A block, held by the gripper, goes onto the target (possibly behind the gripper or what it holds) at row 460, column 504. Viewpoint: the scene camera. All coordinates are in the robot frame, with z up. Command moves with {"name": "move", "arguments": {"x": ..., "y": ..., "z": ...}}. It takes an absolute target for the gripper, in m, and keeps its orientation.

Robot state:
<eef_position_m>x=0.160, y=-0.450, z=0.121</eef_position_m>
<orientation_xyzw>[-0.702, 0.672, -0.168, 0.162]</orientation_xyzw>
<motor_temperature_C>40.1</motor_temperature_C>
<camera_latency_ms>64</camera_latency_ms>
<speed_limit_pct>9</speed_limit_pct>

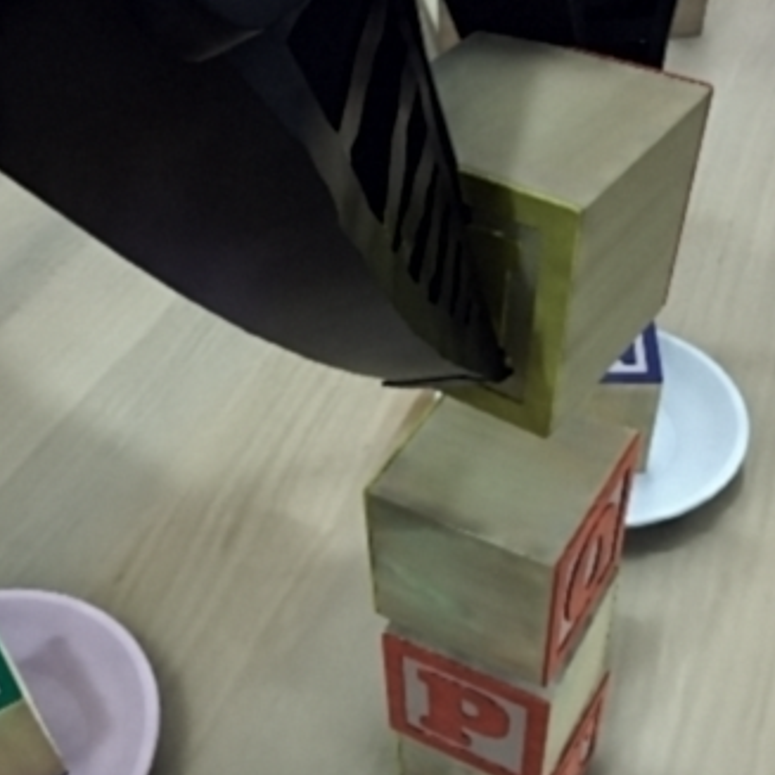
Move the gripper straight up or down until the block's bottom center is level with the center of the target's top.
{"name": "move", "arguments": {"x": 0.160, "y": -0.450, "z": 0.098}}

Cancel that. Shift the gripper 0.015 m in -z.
{"name": "move", "arguments": {"x": 0.160, "y": -0.450, "z": 0.106}}
